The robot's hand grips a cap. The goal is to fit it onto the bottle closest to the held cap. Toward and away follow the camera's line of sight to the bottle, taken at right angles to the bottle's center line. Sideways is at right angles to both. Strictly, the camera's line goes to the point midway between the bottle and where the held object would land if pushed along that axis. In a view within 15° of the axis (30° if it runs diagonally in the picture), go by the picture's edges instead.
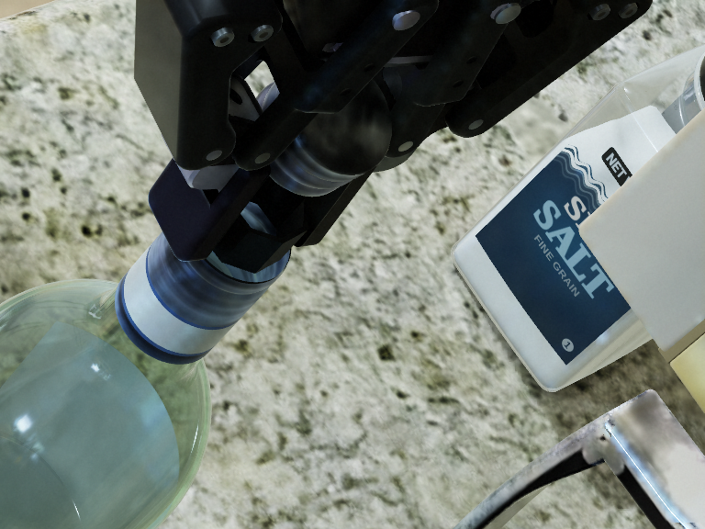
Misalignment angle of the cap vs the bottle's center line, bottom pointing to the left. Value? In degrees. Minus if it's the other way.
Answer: +12
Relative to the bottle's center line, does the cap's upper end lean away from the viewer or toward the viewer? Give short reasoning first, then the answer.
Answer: Bottom at (299, 138)
10 mm back along its center line: (322, 125)
If it were straight, that would be at (319, 116)
The difference has a component of 3.3 px toward the viewer
At about 2.98 px/mm, that's 3.3 / 2.98 = 1.1 mm
Its upper end leans asin(1.1 / 10) = 6° that way, so its bottom points away from the viewer
Answer: Toward
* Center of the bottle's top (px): (268, 200)
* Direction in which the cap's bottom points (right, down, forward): [-0.57, 0.29, 0.77]
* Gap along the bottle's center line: 24.5 mm
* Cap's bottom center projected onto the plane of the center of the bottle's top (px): (252, 191)
